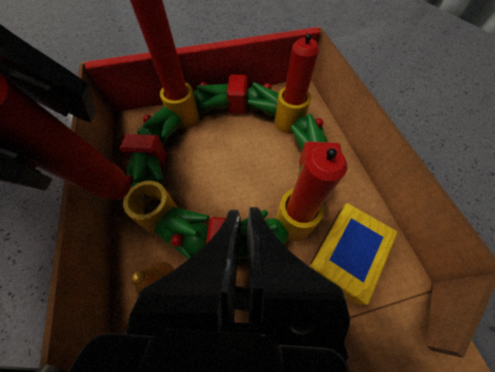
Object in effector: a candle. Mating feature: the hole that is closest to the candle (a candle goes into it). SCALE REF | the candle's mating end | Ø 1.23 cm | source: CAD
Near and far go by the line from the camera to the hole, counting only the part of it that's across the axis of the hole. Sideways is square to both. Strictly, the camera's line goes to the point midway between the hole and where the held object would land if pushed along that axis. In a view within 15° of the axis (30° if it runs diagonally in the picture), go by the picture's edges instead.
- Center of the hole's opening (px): x=145, y=199
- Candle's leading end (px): x=119, y=188
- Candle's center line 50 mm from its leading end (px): x=34, y=135
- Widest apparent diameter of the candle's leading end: 26 px
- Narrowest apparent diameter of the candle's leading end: 21 px
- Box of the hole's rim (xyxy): [128, 184, 161, 214]
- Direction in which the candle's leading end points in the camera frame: [-0.01, 0.33, 0.94]
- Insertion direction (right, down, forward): [0.00, 0.47, 0.88]
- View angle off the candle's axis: 34°
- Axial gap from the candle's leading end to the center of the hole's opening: 12.6 mm
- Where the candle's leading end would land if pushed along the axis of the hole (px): x=130, y=199
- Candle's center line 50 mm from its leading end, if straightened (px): x=41, y=115

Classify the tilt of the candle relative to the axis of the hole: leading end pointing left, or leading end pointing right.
Right

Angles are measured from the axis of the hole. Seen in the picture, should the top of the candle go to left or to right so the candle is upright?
right

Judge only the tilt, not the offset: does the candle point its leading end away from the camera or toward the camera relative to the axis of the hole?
Away

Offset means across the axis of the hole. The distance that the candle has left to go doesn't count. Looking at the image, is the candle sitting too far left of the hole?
Yes

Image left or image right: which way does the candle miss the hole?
Image left
